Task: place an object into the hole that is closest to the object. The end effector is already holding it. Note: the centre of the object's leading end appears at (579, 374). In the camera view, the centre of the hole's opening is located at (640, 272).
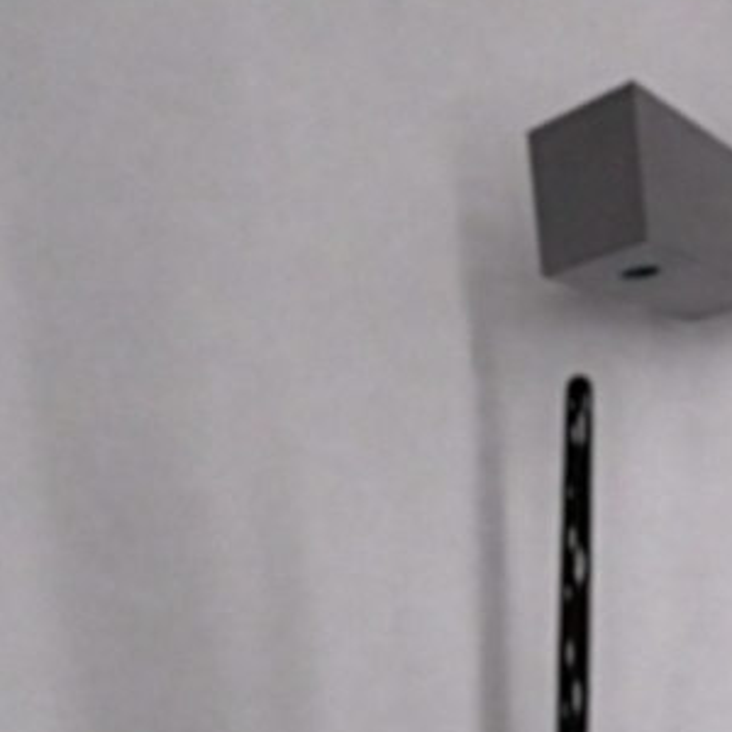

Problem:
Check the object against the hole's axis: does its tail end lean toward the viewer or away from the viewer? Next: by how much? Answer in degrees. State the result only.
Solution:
away, 1 deg
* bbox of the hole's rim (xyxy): [622, 266, 658, 278]
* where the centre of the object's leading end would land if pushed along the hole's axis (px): (568, 268)
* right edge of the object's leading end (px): (592, 374)
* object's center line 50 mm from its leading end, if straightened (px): (606, 640)
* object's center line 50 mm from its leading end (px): (574, 640)
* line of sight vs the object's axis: 80 deg

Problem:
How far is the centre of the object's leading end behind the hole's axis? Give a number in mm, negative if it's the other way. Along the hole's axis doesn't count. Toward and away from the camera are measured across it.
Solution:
-8.7

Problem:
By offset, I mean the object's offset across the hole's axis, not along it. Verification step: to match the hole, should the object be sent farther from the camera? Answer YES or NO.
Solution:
YES

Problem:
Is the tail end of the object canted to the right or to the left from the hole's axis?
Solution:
left

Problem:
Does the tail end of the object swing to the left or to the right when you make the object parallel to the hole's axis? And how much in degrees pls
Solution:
right, 7 deg
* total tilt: 7 deg
